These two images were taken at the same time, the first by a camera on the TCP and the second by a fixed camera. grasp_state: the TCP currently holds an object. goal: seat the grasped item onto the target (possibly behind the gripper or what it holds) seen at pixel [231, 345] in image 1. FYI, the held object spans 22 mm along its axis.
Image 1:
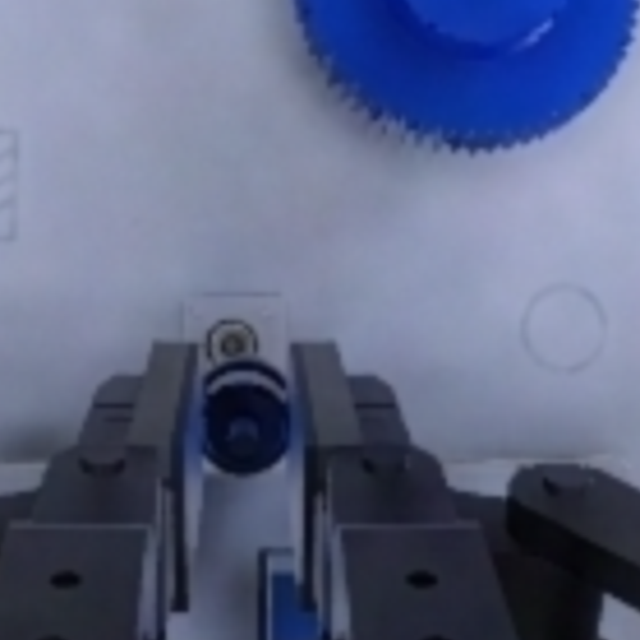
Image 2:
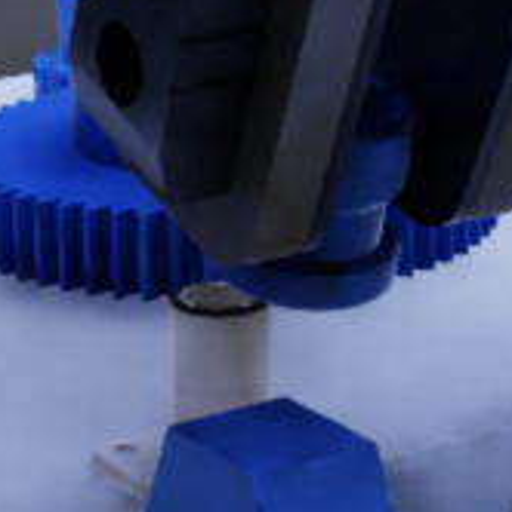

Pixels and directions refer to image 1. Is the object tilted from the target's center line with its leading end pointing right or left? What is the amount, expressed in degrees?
1° left
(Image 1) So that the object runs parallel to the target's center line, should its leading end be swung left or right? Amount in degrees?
1° right
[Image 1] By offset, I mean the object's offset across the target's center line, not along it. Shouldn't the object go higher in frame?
Yes
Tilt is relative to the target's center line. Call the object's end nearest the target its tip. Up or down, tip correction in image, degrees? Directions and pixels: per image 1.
Down 13°
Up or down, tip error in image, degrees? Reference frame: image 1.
Up 13°
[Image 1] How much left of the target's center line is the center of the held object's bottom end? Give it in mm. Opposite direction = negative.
-2
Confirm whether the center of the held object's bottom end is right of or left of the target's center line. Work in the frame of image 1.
Right
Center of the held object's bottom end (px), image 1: (244, 401)
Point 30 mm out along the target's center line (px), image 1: (224, 340)
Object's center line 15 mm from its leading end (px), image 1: (243, 429)
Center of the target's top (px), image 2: (220, 294)
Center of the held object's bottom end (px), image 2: (300, 269)
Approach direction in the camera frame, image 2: [0.09, 0.93, 0.34]
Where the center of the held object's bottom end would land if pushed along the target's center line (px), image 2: (301, 317)
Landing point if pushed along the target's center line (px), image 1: (245, 400)
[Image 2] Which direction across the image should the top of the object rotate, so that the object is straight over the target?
Left
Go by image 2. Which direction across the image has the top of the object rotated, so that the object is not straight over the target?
Right
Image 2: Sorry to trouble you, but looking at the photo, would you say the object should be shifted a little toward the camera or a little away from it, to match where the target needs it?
away
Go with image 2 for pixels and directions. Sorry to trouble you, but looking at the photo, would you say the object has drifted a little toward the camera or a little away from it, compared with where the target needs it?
toward
